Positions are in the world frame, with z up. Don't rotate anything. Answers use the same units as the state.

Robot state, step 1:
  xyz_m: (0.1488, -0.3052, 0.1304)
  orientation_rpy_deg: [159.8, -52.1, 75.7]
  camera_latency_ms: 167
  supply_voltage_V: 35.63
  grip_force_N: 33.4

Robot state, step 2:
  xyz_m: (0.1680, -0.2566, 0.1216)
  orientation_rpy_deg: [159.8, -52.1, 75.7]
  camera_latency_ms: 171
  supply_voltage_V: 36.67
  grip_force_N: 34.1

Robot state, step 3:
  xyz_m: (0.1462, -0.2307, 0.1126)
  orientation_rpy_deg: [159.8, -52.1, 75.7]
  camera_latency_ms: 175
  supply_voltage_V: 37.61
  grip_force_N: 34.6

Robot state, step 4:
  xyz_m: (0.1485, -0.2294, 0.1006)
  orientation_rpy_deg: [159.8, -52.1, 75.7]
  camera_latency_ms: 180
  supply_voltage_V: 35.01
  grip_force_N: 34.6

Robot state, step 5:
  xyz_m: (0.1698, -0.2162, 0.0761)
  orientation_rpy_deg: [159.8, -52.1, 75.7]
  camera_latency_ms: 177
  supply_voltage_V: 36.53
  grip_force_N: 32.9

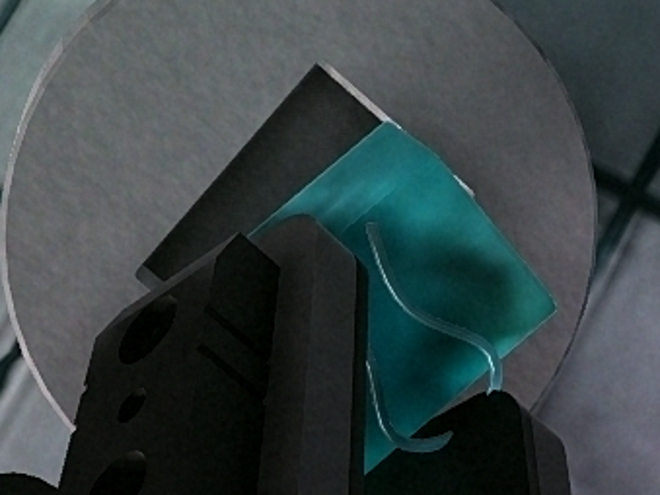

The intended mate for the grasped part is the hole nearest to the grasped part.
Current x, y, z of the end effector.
(0.1698, -0.2162, 0.0761)

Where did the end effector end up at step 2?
(0.1680, -0.2566, 0.1216)
